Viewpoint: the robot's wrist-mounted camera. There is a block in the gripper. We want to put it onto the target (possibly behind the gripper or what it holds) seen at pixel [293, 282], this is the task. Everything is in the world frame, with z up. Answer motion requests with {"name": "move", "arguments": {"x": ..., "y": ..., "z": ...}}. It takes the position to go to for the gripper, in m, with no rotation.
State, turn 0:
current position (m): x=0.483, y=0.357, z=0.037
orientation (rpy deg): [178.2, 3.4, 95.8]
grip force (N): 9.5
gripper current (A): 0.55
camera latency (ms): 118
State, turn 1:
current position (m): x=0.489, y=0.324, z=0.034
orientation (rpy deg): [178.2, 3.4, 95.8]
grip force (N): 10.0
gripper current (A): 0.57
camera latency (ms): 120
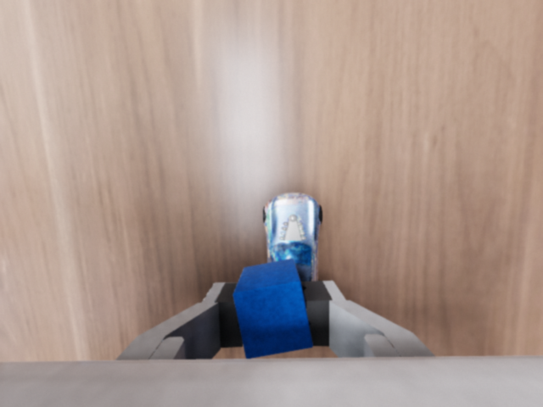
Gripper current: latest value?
0.57 A
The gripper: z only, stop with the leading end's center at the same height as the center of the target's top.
{"name": "move", "arguments": {"x": 0.489, "y": 0.324, "z": 0.026}}
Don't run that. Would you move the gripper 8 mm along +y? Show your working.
Now at x=0.489, y=0.324, z=0.034
Move by x=0.000, y=0.008, z=0.000
x: 0.489 + 0.000 = 0.489
y: 0.324 + 0.008 = 0.332
z: 0.034 + 0.000 = 0.034
Answer: {"name": "move", "arguments": {"x": 0.489, "y": 0.332, "z": 0.034}}
